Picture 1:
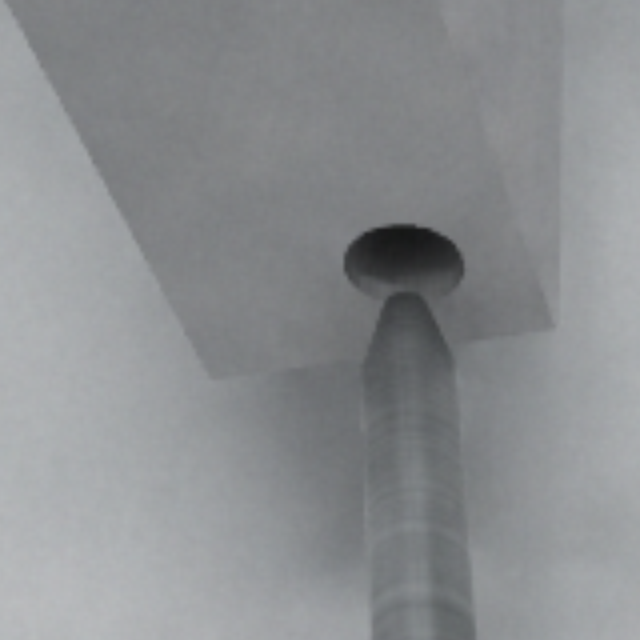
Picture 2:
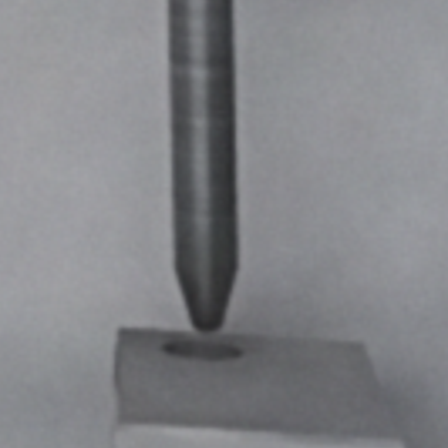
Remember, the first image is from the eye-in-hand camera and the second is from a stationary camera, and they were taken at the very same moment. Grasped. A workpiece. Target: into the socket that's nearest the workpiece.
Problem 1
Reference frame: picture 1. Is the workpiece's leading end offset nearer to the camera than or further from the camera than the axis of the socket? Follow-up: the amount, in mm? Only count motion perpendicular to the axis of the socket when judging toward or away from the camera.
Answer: Further, 1.6 mm
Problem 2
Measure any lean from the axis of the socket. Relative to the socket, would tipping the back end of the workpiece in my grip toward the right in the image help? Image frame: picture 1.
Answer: No
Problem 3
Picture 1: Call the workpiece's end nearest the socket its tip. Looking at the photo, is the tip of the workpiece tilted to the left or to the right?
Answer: To the left.
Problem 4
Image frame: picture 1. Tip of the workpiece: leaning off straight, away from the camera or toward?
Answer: Away
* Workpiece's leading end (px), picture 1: [405, 303]
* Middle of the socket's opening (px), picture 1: [404, 265]
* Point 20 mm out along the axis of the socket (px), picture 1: [389, 526]
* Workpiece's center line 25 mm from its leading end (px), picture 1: [422, 623]
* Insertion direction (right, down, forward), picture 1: [0.04, -0.82, 0.57]
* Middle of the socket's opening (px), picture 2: [203, 350]
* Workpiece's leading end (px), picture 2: [207, 329]
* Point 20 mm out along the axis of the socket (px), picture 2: [219, 139]
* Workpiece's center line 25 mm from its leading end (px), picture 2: [201, 65]
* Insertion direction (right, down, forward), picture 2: [-0.08, 0.99, 0.14]
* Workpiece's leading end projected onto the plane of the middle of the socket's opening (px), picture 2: [206, 347]
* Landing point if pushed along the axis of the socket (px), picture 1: [406, 282]
